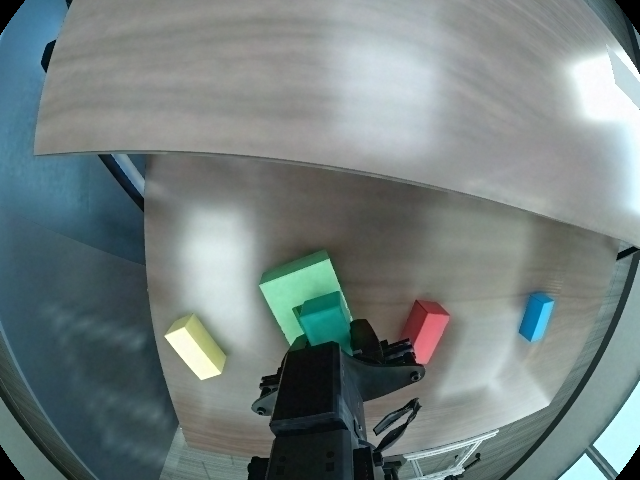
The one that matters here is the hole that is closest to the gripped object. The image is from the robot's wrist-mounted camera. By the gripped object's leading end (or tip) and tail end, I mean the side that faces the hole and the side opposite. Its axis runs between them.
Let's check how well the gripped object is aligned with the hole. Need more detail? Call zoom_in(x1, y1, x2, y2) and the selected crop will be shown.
zoom_in(240, 210, 420, 390)
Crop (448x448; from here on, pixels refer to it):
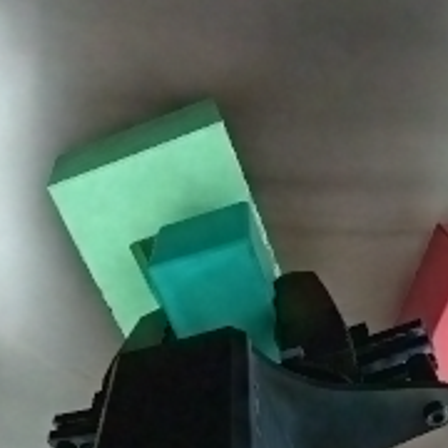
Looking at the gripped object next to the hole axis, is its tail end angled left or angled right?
left
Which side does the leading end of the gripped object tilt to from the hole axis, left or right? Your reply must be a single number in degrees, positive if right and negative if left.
7
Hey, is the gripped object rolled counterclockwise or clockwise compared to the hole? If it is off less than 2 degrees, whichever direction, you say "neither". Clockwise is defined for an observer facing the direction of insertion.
neither
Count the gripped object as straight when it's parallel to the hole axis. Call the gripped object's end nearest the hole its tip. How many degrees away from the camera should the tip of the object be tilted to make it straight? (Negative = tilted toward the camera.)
-6°
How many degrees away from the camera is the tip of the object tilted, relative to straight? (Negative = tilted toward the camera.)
6°
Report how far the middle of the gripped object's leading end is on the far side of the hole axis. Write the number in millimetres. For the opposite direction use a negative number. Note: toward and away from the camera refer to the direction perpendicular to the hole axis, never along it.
-10.9
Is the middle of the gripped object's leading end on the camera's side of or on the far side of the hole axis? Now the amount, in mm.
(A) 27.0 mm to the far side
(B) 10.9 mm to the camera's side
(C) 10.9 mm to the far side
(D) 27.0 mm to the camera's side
B
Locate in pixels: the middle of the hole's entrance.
(203, 300)
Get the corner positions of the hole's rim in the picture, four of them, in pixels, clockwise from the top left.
(127, 244), (213, 213), (270, 348), (193, 375)
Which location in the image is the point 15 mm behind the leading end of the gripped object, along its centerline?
(234, 319)
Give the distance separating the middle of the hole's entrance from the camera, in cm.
23.0 cm
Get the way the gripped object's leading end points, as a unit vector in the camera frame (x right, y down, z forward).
[0.06, -0.17, 0.98]
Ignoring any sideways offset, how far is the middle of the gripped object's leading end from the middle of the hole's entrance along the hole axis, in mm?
16.6 mm
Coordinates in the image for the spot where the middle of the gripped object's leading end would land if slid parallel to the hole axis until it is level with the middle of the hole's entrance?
(228, 268)
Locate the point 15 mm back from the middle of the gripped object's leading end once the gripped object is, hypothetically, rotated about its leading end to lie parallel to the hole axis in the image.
(241, 322)
